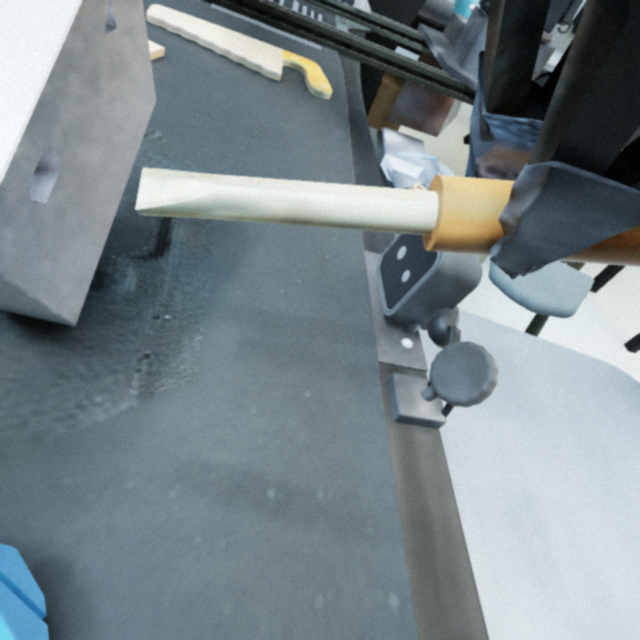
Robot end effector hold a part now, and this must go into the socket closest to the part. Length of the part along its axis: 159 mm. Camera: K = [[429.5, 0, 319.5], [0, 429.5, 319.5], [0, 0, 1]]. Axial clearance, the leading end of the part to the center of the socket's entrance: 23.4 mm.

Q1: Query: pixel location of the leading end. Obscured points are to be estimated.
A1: (140, 191)

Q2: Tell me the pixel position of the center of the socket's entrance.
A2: (45, 177)

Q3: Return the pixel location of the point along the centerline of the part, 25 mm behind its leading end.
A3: (236, 198)

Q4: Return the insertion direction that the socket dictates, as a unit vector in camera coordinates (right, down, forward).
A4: [-0.94, -0.25, -0.21]

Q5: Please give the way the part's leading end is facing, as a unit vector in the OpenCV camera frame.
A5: [-1.00, -0.07, -0.02]

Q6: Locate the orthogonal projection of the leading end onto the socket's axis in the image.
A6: (139, 205)

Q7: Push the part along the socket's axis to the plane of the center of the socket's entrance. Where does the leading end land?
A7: (42, 161)

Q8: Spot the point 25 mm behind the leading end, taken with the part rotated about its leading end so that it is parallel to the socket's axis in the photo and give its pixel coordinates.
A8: (235, 220)

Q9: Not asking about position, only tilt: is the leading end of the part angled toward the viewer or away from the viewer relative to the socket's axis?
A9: Away

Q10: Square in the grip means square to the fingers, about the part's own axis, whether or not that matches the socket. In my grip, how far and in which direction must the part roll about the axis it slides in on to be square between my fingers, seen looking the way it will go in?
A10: 30° clockwise

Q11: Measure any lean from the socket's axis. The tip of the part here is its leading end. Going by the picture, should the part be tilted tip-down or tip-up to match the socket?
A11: tip-up

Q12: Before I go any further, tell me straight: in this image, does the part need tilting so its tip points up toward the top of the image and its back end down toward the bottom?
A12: Yes

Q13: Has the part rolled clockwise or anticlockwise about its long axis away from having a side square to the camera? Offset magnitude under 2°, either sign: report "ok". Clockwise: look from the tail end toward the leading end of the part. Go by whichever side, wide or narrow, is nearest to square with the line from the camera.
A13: Clockwise

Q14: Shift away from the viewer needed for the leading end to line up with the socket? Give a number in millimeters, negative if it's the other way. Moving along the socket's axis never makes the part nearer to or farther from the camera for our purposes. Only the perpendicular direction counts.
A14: 2.8

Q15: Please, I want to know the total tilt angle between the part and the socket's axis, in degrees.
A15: 15
